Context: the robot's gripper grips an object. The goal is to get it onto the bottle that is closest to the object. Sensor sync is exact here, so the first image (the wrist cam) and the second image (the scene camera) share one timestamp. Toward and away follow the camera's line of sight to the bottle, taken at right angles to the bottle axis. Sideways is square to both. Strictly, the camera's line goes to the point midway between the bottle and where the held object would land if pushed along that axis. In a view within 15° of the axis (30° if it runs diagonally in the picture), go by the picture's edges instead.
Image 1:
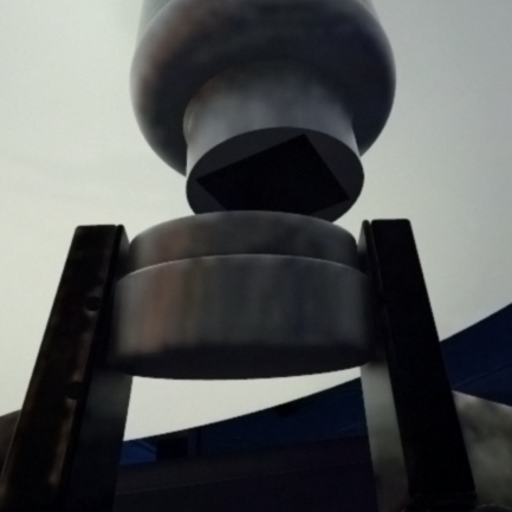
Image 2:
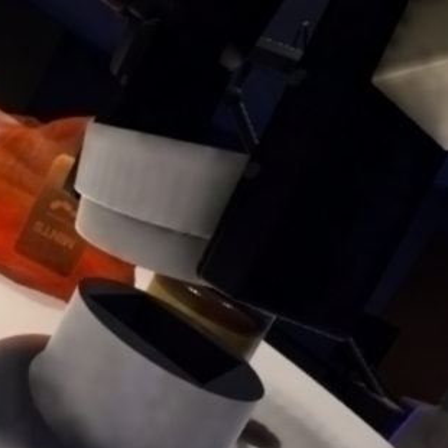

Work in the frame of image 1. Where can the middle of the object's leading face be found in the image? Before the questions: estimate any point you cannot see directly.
[245, 253]
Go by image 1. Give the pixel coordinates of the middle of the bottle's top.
[276, 190]
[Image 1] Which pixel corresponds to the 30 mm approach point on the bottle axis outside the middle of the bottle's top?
[295, 358]
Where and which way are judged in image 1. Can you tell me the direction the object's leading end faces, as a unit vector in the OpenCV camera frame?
[-0.04, -0.87, 0.50]
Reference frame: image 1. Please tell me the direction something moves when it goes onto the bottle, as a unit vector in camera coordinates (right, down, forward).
[-0.11, -0.71, 0.69]
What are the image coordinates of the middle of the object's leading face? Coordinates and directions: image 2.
[181, 246]
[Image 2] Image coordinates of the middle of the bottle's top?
[167, 329]
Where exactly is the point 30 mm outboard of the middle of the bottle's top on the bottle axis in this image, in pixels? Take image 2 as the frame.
[262, 159]
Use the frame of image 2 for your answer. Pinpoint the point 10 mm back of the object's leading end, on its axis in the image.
[196, 188]
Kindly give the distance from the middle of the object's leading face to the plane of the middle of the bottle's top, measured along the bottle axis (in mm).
12.3
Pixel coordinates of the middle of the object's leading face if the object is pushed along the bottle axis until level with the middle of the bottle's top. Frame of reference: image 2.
[147, 308]
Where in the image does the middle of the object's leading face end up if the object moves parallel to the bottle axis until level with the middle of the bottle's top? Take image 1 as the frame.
[241, 193]
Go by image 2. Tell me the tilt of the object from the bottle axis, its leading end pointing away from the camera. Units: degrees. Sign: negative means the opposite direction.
8
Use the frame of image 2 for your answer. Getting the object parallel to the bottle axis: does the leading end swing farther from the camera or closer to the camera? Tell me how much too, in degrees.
8° closer
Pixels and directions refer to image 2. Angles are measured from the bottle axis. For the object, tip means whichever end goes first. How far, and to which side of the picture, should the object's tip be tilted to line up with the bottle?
13° to the left
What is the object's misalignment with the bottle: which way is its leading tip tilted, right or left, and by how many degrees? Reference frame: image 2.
Right, 13 degrees
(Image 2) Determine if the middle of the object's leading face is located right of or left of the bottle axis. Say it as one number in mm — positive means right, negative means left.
-4.4
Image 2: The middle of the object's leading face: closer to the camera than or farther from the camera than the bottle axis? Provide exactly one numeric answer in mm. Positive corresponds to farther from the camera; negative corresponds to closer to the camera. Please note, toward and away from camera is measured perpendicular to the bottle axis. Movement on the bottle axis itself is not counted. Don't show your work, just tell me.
4.3
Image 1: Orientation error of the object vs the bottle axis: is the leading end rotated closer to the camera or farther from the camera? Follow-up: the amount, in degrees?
14° closer
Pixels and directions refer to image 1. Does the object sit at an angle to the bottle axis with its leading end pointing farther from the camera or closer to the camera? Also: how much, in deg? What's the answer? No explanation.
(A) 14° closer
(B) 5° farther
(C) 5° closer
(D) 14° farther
A
